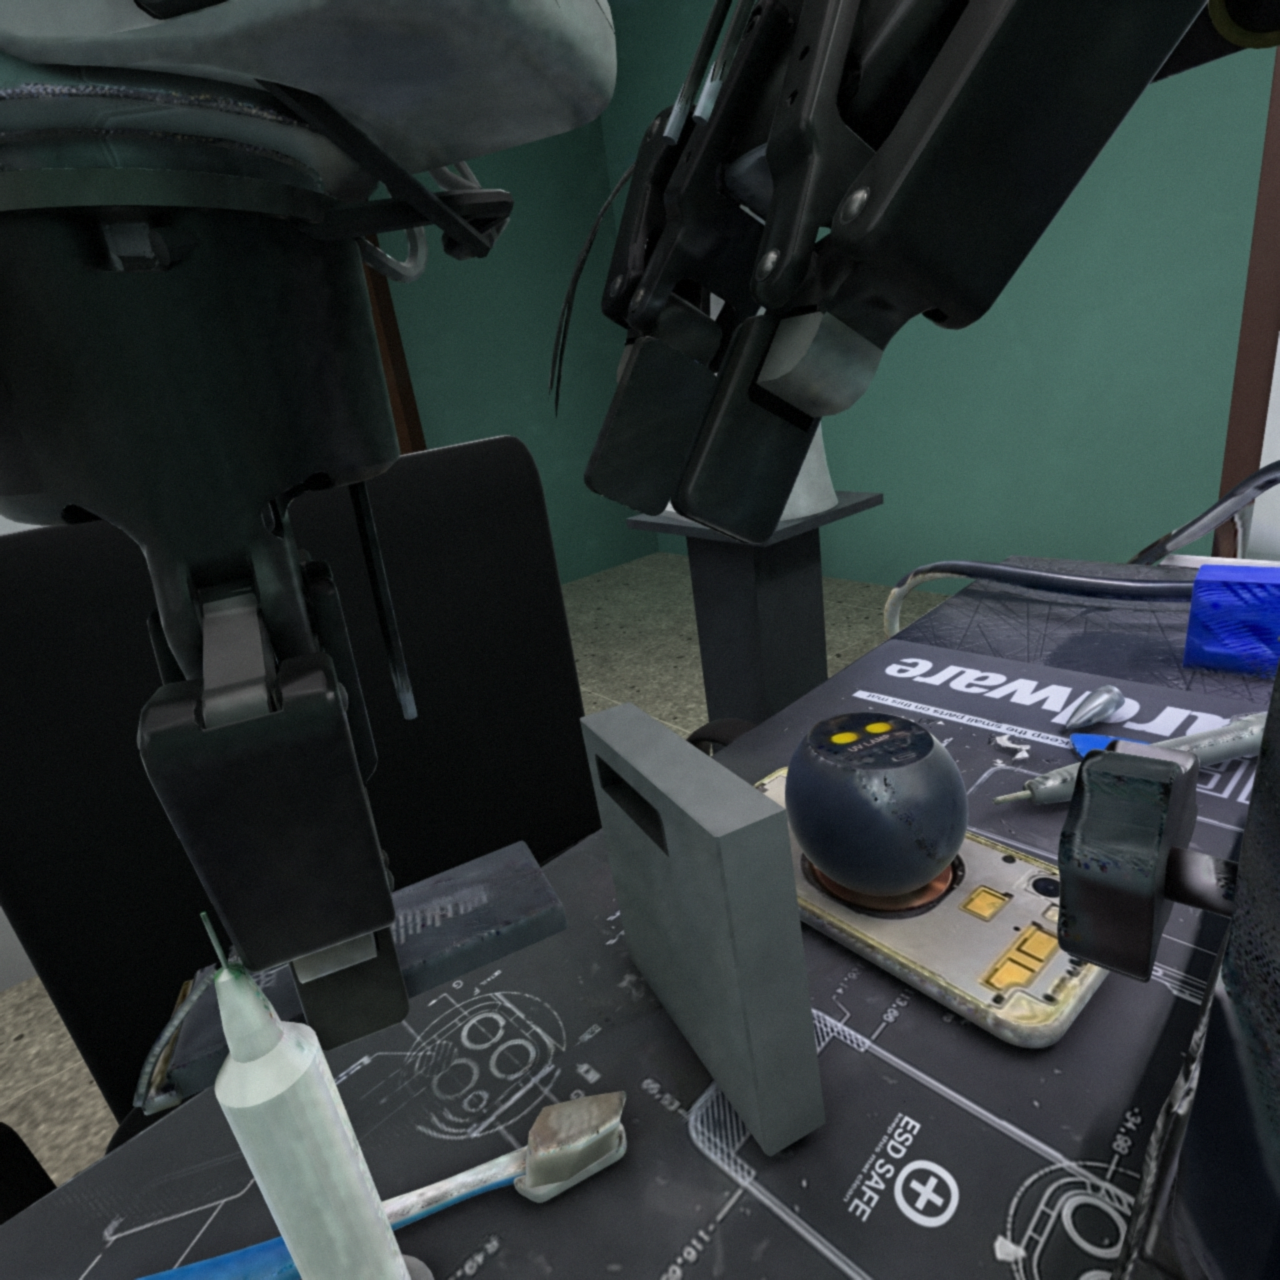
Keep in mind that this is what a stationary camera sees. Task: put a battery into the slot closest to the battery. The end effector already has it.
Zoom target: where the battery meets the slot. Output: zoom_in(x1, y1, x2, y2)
zoom_in(150, 520, 910, 1280)
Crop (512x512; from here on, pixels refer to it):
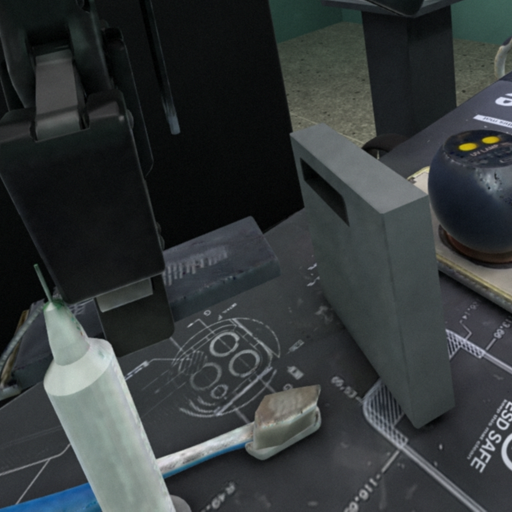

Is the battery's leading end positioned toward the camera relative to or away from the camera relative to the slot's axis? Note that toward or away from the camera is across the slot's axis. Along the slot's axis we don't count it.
Away

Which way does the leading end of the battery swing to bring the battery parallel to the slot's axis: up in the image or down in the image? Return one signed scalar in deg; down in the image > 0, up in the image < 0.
0

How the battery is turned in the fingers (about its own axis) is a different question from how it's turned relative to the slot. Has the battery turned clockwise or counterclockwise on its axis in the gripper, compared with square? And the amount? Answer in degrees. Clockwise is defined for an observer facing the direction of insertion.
Counterclockwise, 5°

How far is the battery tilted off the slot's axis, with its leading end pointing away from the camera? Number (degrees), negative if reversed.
0

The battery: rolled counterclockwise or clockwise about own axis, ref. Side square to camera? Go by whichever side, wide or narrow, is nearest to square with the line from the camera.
Clockwise
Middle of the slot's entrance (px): (321, 188)
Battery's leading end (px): (266, 241)
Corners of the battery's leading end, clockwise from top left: (251, 213), (279, 256), (284, 274), (255, 228)
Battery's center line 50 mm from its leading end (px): (147, 290)
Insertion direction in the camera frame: [0.90, -0.27, 0.35]
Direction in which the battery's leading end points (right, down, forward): [0.90, -0.28, 0.35]
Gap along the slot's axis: 27 mm
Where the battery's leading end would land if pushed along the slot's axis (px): (323, 218)
